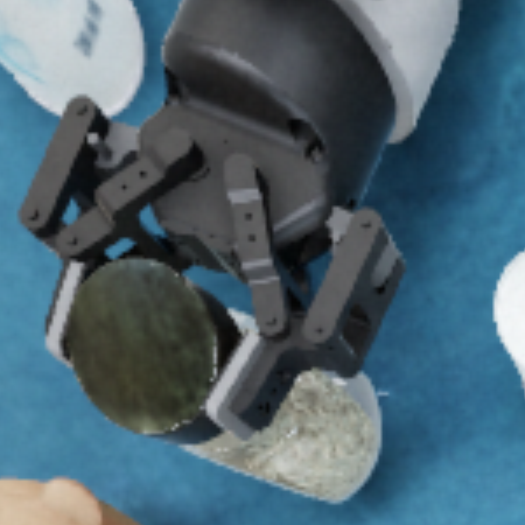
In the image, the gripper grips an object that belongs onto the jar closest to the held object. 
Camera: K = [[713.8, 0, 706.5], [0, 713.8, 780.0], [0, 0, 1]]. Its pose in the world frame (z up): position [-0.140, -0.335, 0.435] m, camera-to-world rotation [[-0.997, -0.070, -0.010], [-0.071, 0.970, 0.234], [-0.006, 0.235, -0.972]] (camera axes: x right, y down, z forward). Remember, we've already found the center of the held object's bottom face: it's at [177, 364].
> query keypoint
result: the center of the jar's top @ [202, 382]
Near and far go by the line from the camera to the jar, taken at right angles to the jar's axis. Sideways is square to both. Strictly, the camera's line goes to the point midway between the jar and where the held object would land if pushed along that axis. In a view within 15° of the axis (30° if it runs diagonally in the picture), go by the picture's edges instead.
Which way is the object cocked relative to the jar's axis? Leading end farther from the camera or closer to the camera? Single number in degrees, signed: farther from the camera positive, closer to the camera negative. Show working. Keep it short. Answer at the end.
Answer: Leading end at [177, 364]
10 mm back along its center line: [157, 354]
If it were straight, that would be at [159, 356]
The difference has a component of 2.5 px farther from the camera
At about 2.65 px/mm, that's 2.5 / 2.65 = 0.9 mm
Its tail end leans asin(0.9 / 10) = 5° that way, so its leading end points closer to the camera
So: -5
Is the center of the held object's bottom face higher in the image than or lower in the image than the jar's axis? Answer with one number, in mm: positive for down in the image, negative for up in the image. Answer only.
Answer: -2.5
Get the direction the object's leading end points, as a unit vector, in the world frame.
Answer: [-0.09, 0.04, -1.00]
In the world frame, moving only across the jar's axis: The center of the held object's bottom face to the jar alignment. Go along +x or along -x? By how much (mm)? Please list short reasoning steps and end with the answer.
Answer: Move down in the image ≈ 2.5 mm, along [0.34, 0.94, 0.00]
Move farther from the camera ≈ -4.8 mm, along [0.94, -0.34, 0.00]
x: 2.5 × 0.34 + -4.8 × 0.94 = -3.7 mm
So: -x, 3.7 mm
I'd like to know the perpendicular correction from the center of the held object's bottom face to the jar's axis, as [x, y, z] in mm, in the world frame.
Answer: [-3.7, 4.0, 0.0]
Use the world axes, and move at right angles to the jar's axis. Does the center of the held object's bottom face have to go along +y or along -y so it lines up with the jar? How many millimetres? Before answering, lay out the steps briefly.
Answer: Move down in the image ≈ 2.5 mm, along [0.34, 0.94, 0.00]
Move farther from the camera ≈ -4.8 mm, along [0.94, -0.34, 0.00]
y: 2.5 × 0.94 + -4.8 × -0.34 = 4.0 mm
So: +y, 4.0 mm
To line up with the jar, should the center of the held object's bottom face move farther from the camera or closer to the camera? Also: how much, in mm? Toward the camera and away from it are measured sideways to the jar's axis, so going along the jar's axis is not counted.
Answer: Closer, 4.8 mm
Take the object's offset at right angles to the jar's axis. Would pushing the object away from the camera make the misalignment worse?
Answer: Yes
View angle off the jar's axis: 35°
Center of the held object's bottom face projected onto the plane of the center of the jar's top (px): [192, 371]
